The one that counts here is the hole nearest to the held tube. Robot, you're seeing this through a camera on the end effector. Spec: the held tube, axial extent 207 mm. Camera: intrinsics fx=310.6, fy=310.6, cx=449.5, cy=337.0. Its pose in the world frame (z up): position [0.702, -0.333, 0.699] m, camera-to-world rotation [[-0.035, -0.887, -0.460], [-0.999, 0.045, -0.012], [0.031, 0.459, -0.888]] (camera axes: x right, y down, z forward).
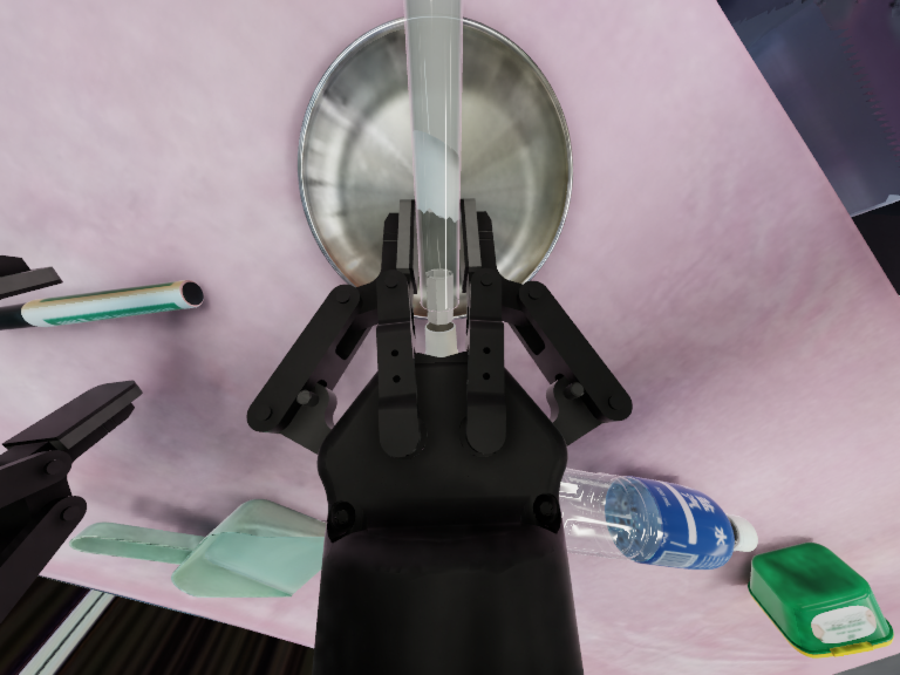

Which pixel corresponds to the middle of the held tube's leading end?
[440, 318]
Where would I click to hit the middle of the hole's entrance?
[440, 325]
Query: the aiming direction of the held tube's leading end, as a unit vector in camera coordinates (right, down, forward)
[0.00, 0.84, 0.54]
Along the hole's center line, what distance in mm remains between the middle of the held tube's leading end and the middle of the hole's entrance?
7.7 mm
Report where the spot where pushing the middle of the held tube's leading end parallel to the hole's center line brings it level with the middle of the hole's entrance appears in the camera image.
[440, 330]
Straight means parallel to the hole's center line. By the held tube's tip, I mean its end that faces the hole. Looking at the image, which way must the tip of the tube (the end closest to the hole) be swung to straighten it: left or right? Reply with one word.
right
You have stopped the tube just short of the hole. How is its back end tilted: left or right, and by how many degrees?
Right, 2°
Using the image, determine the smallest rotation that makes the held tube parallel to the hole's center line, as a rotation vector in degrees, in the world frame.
[0, 5, 2]
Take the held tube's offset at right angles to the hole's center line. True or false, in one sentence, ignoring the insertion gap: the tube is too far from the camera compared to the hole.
False, it is not too far from the camera.
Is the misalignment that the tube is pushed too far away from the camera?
No
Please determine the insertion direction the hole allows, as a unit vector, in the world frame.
[-1.00, 0.00, 0.00]
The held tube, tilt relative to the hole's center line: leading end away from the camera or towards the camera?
Away
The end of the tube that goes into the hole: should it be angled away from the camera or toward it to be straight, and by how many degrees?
Toward the camera, 5°
